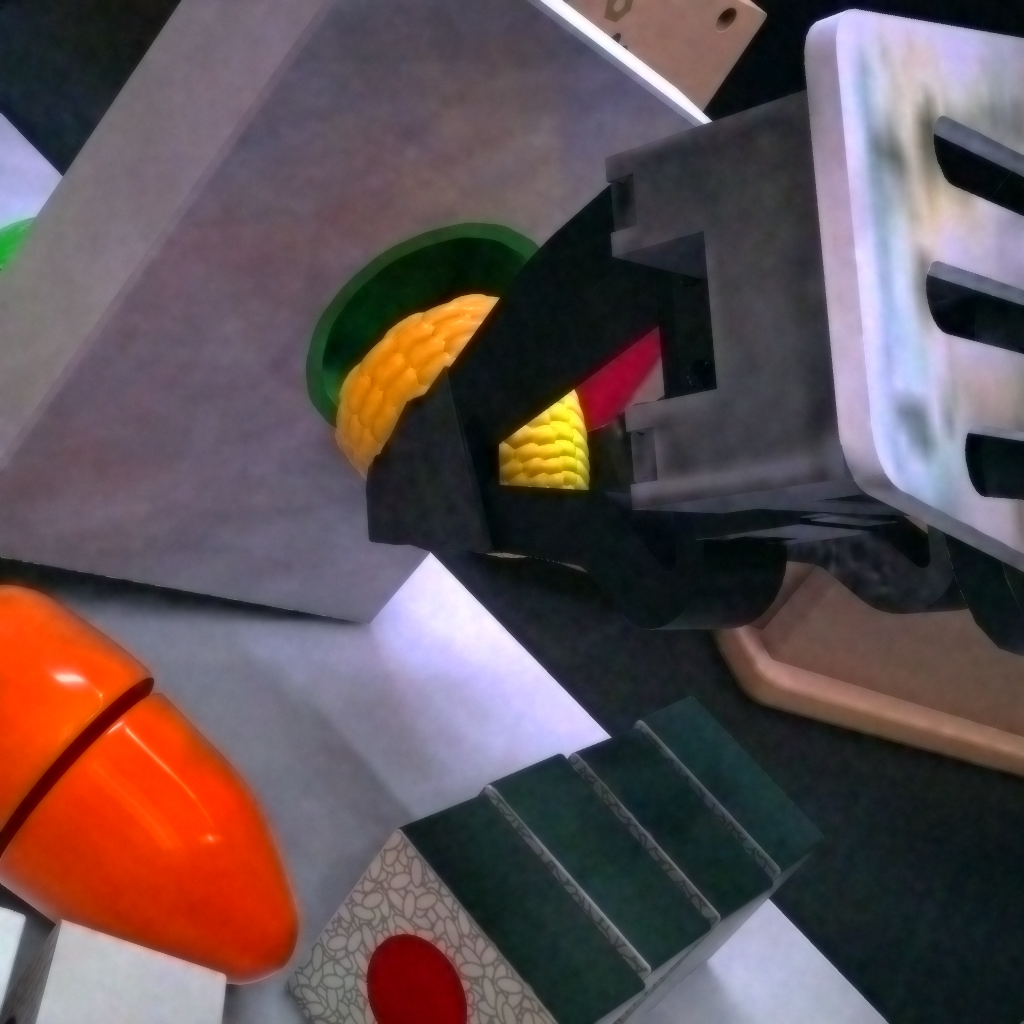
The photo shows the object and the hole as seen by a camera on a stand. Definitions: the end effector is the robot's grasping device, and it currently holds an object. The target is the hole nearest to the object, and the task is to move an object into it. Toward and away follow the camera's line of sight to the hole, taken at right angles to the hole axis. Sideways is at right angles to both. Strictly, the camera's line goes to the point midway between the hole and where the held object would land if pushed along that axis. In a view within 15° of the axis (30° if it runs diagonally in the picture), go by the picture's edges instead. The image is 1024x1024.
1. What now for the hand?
Move the object 4 mm right and 3 mm toward the camera. Then slide it straight in.
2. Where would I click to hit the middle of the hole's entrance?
x=432, y=334
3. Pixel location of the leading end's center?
x=439, y=385
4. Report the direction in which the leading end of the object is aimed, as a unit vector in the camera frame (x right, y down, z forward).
[-0.51, -0.68, 0.53]
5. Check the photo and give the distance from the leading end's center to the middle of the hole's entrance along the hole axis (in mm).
7 mm
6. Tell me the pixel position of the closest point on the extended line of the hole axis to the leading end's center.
x=452, y=360
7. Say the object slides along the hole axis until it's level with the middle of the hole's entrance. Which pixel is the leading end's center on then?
x=419, y=359
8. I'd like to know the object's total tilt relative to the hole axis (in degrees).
1°
